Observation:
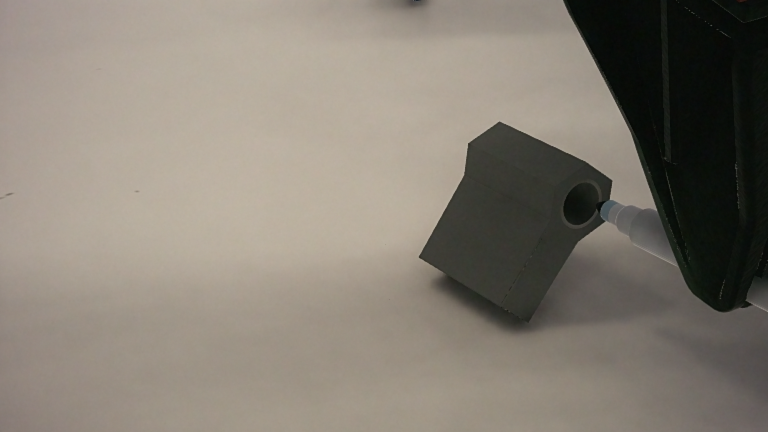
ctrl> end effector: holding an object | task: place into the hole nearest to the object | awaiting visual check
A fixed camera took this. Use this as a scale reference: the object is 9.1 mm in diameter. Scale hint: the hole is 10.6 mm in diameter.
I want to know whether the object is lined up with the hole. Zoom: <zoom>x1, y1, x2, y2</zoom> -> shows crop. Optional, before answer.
<zoom>490, 90, 680, 280</zoom>
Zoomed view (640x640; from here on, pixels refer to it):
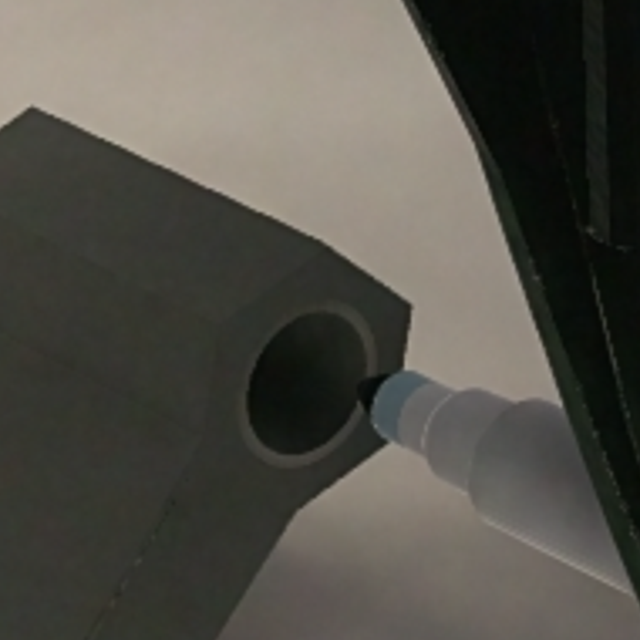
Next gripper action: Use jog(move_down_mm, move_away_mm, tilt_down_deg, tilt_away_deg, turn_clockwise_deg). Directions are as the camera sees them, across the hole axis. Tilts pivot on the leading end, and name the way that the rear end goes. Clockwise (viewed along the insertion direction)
jog(1.5, 2.0, 0, 0, 0)
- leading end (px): [363, 387]
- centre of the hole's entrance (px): [307, 383]
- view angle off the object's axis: 45°
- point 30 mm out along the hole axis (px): [591, 525]
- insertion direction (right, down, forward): [-0.54, -0.32, 0.78]
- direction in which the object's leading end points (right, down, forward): [-0.55, -0.32, 0.78]
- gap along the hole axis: 7.2 mm
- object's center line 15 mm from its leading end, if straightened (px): [506, 457]
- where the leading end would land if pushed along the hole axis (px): [298, 354]
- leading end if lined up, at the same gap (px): [372, 416]
